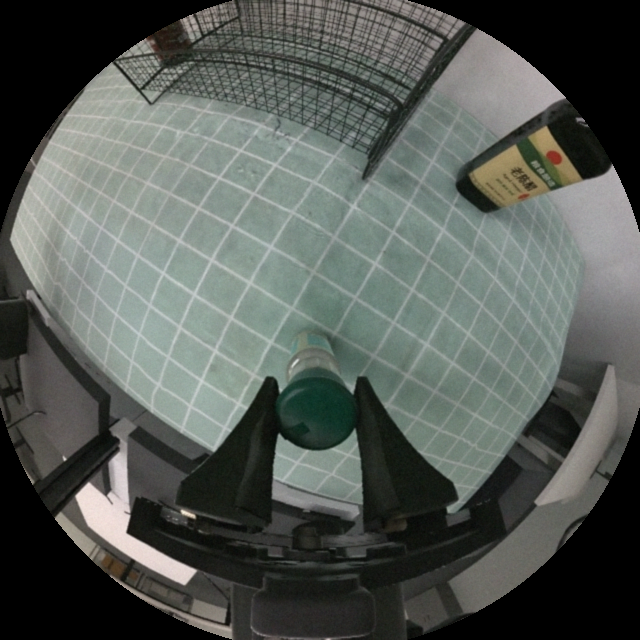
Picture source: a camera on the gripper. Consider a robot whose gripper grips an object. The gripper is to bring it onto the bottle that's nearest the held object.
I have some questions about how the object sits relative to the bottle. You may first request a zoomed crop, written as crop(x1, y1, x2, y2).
crop(260, 340, 370, 450)
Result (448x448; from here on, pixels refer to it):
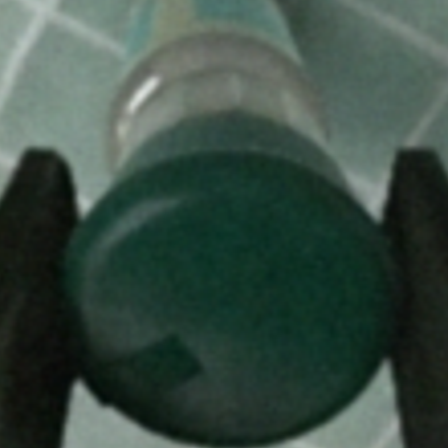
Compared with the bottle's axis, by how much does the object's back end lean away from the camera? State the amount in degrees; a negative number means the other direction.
-2
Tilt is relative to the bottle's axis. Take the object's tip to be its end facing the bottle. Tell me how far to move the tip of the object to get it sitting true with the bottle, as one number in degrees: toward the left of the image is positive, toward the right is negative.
5°
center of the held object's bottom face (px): (230, 235)
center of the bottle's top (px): (227, 206)
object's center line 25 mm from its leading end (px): (221, 334)
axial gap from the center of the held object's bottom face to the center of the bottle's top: 8.9 mm
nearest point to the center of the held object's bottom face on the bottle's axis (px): (230, 234)
